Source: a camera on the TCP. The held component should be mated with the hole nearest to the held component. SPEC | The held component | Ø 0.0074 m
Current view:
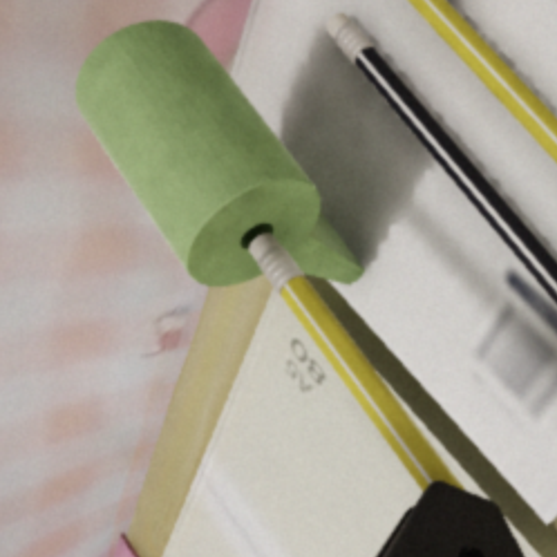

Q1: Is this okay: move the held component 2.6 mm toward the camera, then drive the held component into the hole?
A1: Not yet. Tilt the held component's tail end 6 deg away from the camera, pivoting on its leading end. Then make that move, and slide it straight in.
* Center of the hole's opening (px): [257, 236]
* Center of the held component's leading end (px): [260, 242]
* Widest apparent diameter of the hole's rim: 37 px
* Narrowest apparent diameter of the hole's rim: 19 px
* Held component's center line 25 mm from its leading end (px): [316, 317]
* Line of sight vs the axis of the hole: 60 deg
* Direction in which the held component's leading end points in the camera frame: [-0.58, -0.73, 0.36]
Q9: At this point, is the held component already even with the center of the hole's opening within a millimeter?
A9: Yes
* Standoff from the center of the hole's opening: 0.3 mm
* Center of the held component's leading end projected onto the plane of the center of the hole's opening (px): [259, 241]
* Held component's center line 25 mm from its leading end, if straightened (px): [318, 322]
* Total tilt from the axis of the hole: 6 deg
